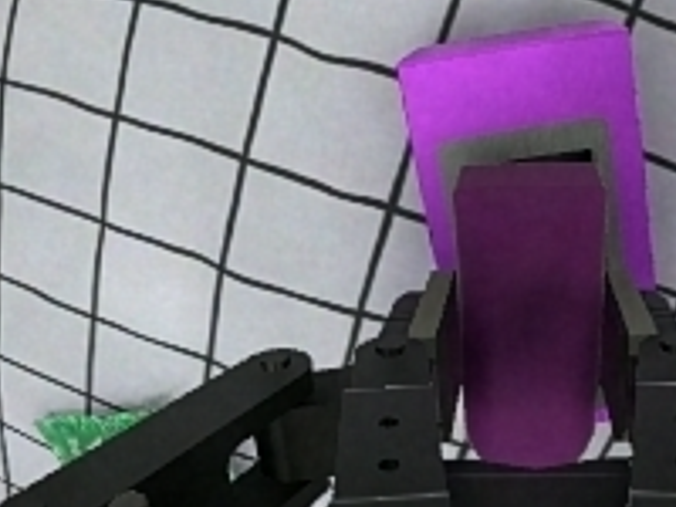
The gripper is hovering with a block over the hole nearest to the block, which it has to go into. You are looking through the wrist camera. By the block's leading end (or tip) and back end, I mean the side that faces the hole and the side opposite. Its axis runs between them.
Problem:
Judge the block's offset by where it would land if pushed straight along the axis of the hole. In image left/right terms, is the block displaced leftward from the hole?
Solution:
Yes

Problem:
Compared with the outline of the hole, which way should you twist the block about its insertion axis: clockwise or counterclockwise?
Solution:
Twist it counterclockwise.

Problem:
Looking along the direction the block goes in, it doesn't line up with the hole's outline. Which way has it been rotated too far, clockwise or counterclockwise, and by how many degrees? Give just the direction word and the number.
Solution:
clockwise 8

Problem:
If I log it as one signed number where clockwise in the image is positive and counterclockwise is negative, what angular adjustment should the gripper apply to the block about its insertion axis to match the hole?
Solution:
-8°

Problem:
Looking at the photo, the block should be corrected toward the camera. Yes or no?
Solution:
No
